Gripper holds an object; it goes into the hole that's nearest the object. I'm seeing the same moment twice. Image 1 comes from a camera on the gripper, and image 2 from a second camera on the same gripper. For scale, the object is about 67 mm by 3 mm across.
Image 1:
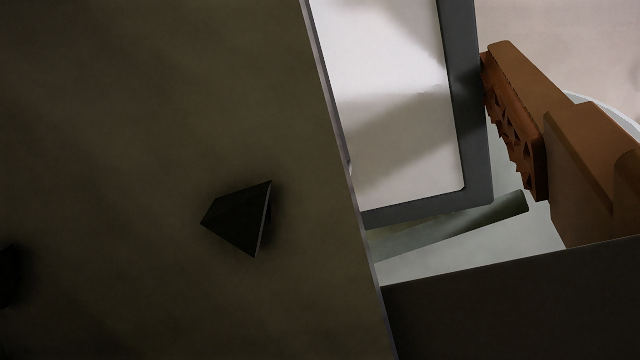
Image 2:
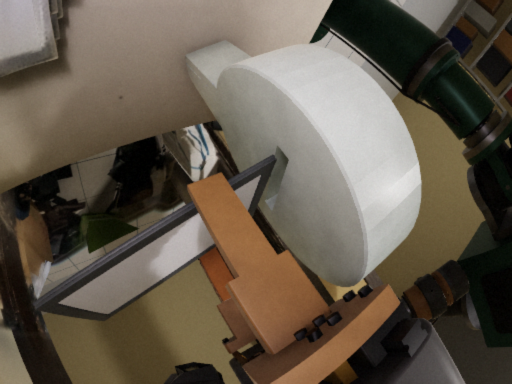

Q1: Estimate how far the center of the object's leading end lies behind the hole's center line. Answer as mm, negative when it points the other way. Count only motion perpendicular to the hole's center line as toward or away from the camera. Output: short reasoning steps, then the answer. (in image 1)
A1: Image 1: leading end at (361, 227), hole at (388, 246)
Image 2: leading end at (259, 195), hole at (273, 186)
Let g be the gap along the axis, d the offset away from image 1's camera, and s the offset to the right in image 1
s ≈ -2.8 mm
In image 1 it looks 7.9 mm out along the axis: 0.76 g + 0.65 d + 0.01 s = 7.9
In image 2 it looks 0.3 mm across the axis (down is positive): -0.76 d - 0.65 s = 0.3
Solving: g = 8.7 mm, d = 2.0 mm
Answer: 2.0
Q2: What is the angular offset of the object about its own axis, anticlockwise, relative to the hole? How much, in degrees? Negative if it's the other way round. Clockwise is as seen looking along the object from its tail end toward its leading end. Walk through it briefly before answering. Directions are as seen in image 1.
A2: Across its leading end, its midline runs from (242, 253) to (490, 200)
Matched to the hole, that would run from (243, 247) to (492, 205)
So it's rolled about 3° anticlockwise
Answer: 3
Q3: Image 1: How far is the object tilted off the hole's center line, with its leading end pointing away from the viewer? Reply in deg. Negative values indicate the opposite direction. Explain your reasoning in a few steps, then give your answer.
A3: Leading end at (361, 227)
10 mm back along its center line: (352, 202)
If it were straight, that would be at (342, 201)
The difference has a component of 4.9 px toward the viewer
At about 2.29 px/mm, that's 4.9 / 2.29 = 2.1 mm
Its tail end leans asin(2.1 / 10) = 12° that way, so its leading end points away from the viewer
Answer: 12
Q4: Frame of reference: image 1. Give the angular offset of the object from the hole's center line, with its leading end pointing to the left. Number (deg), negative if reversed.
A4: 10
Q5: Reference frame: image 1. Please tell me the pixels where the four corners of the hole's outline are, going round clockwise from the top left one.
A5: (276, 275), (521, 188), (529, 211), (272, 297)
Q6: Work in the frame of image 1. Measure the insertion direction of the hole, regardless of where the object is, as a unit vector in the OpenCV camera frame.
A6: [0.51, 0.69, 0.51]
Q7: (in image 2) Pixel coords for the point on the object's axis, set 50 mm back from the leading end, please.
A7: (182, 246)
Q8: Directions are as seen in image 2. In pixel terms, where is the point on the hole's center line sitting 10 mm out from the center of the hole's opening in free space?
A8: (258, 195)
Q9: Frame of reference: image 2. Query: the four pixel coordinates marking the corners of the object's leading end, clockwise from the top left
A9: (273, 154), (277, 158), (250, 222), (247, 218)
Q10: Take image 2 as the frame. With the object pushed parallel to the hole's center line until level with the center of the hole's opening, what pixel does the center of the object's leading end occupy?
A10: (272, 187)
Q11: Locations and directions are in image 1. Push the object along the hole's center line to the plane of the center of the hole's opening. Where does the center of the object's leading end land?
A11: (376, 248)
